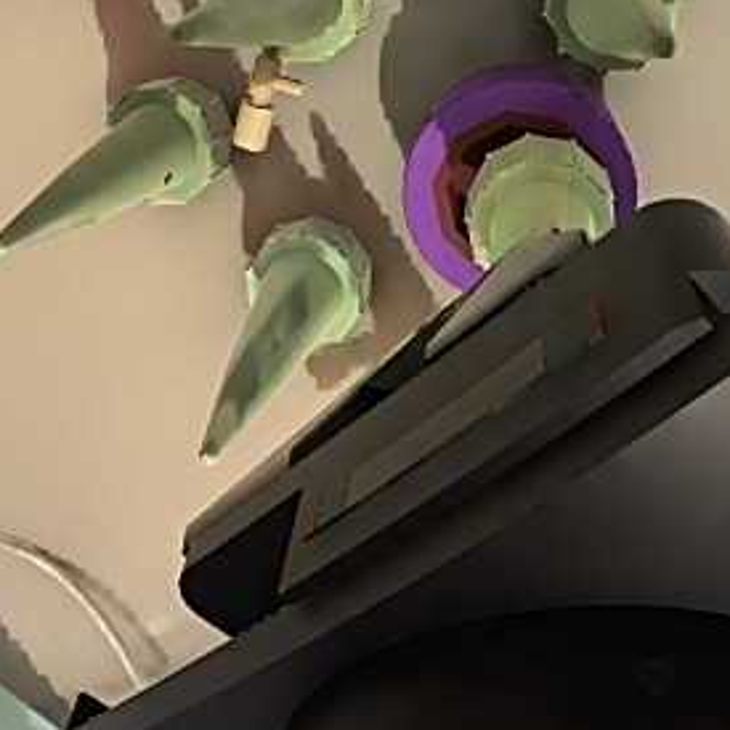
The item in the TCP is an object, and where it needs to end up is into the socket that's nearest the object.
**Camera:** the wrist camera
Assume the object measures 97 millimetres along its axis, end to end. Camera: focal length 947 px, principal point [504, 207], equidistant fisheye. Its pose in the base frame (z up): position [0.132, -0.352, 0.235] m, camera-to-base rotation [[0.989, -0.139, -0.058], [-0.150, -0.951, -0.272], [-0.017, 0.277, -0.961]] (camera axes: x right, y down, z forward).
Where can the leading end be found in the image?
[540, 201]

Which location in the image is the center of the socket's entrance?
[520, 197]

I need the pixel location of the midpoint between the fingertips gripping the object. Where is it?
[539, 286]

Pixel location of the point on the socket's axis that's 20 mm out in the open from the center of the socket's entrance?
[519, 223]

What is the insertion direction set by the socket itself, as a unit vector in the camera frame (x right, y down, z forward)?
[0.02, -0.28, 0.96]

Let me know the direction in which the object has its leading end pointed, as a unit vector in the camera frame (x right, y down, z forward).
[0.01, -0.39, 0.92]

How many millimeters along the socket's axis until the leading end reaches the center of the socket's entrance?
5 mm

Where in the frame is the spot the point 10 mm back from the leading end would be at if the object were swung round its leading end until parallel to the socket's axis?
[541, 214]

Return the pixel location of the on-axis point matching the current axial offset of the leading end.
[520, 202]

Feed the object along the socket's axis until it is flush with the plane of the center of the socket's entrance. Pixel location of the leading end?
[539, 195]

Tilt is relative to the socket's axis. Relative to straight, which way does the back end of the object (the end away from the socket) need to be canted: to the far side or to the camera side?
Camera side

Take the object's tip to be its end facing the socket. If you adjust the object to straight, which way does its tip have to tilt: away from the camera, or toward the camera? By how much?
Away from the camera, 7 degrees

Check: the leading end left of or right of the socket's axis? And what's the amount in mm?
Right, 4 mm

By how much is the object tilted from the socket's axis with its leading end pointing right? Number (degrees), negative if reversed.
0

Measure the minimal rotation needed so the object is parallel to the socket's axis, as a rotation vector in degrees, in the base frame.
[-7, 1, 0]

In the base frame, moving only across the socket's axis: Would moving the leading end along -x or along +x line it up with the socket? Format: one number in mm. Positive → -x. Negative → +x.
4

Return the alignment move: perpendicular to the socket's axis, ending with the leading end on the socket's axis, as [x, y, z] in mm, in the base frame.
[-4.4, 0.4, 0.0]

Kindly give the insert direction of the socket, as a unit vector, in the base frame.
[0.00, 0.00, -1.00]
